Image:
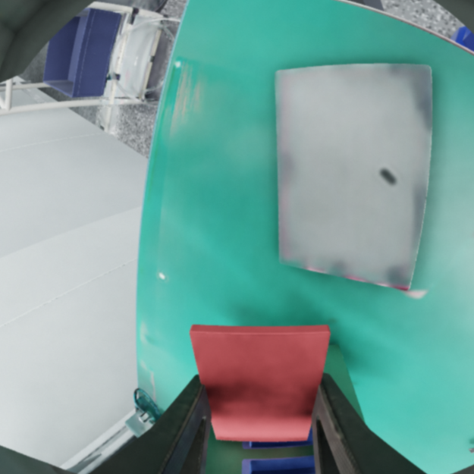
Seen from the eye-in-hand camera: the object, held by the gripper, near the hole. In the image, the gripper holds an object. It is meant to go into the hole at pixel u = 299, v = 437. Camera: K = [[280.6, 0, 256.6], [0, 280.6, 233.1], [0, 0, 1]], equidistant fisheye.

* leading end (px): (261, 438)
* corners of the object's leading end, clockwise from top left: (217, 432), (306, 433), (307, 441), (216, 440)
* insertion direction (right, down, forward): [0.02, 0.93, 0.37]
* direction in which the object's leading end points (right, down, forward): [0.02, 0.93, 0.37]
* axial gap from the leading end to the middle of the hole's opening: 0.7 mm
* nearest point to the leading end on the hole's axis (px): (300, 436)
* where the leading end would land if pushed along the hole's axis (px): (261, 439)
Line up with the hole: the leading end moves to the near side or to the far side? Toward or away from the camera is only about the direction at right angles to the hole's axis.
far side
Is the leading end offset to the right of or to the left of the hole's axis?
left
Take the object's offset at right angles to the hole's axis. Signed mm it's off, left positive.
16.8 mm
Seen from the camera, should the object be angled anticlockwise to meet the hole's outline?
Yes
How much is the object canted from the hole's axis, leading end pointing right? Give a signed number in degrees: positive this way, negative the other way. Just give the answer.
0
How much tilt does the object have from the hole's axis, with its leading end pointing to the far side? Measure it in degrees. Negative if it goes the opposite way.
0
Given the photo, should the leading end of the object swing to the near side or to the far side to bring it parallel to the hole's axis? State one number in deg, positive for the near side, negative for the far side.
0
